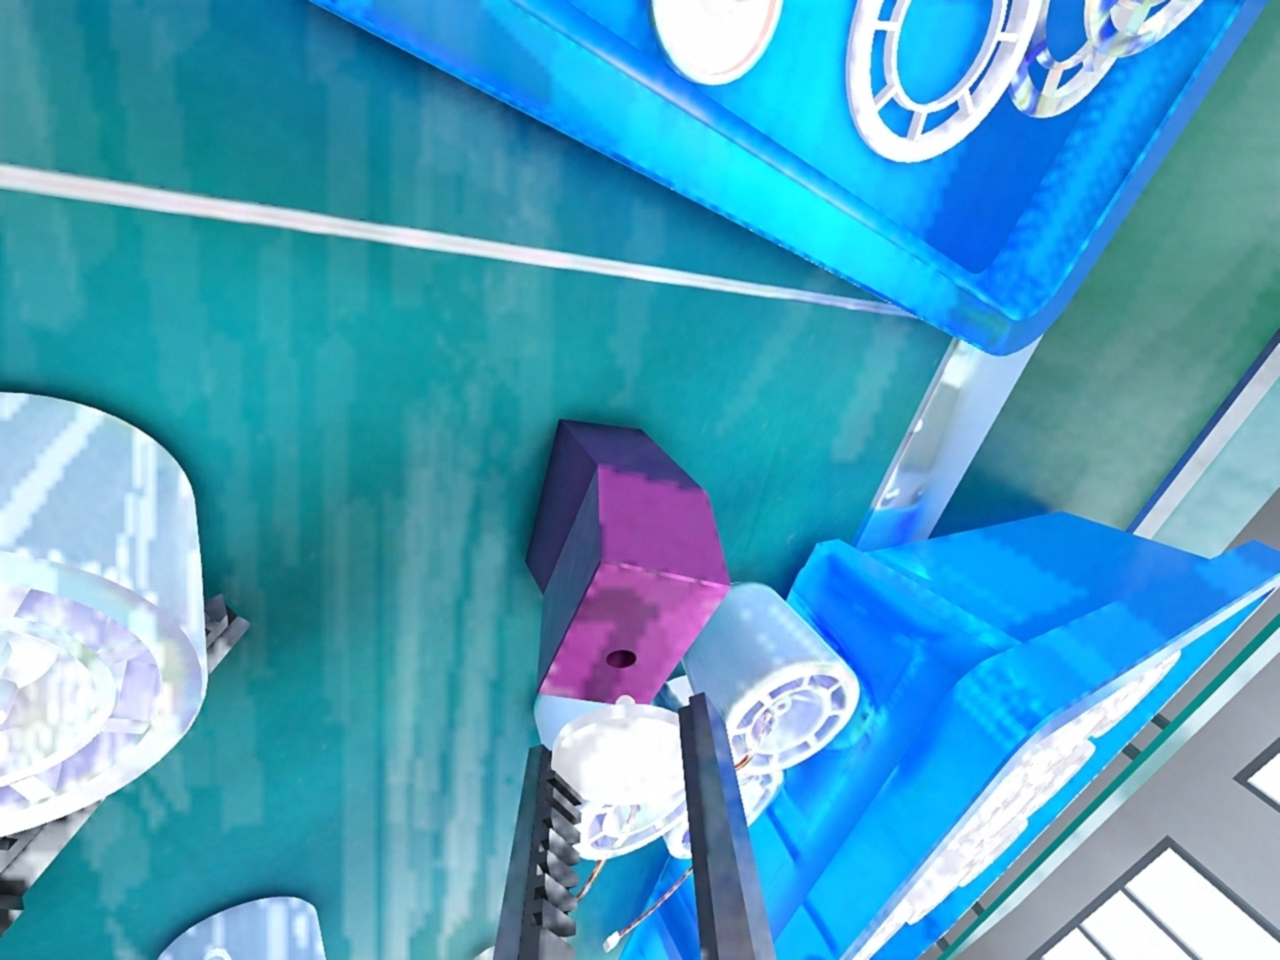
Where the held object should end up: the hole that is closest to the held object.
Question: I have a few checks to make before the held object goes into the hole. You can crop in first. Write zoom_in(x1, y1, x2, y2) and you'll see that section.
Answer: zoom_in(520, 620, 710, 810)
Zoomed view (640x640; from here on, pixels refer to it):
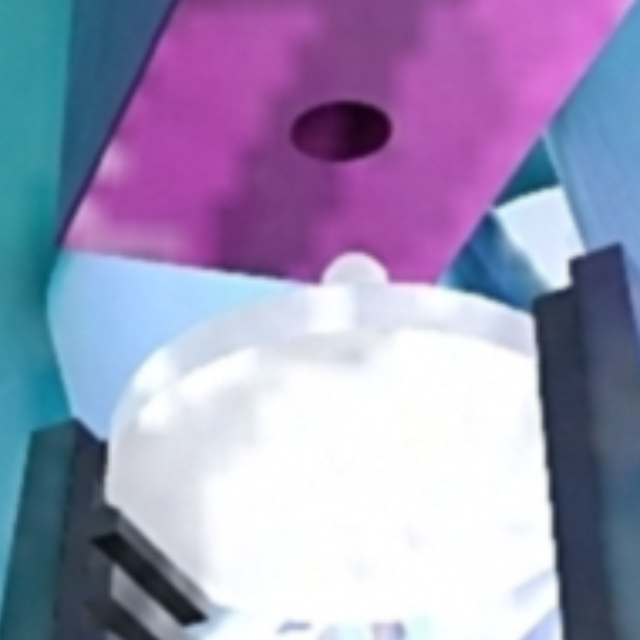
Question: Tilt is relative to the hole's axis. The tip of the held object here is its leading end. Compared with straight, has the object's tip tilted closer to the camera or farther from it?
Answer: Farther from the camera.
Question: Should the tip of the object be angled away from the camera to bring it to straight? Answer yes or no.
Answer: no
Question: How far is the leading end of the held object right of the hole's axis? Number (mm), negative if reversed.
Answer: 0.4
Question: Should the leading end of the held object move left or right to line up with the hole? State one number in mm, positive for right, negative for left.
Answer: -0.4
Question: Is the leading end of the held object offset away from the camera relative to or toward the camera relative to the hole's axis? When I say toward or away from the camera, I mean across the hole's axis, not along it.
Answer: away
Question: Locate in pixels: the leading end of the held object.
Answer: [354, 267]
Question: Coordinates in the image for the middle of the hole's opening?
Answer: [341, 132]
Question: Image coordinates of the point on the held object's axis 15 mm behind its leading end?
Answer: [362, 469]
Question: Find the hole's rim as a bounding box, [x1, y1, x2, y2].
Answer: [290, 101, 392, 161]
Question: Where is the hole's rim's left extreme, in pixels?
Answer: [289, 135]
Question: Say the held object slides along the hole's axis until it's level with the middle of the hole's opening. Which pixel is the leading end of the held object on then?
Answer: [347, 147]
